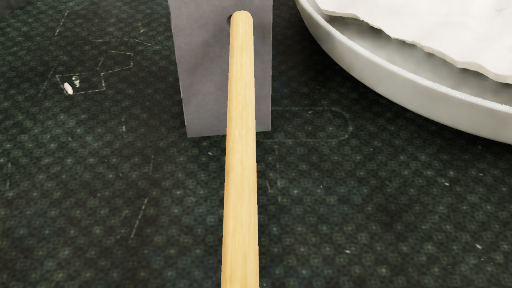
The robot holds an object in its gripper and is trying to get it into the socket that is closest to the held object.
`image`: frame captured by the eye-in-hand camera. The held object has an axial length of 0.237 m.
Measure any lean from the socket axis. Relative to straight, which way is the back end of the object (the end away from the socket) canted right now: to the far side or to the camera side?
Far side
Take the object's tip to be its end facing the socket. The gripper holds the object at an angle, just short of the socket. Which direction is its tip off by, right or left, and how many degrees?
Right, 6 degrees
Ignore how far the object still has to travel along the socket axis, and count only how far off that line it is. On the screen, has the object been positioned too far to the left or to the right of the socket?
It has been positioned too far to the right.
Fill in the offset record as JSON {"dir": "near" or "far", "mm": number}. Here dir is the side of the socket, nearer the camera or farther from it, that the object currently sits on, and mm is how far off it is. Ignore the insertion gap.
{"dir": "near", "mm": 4}
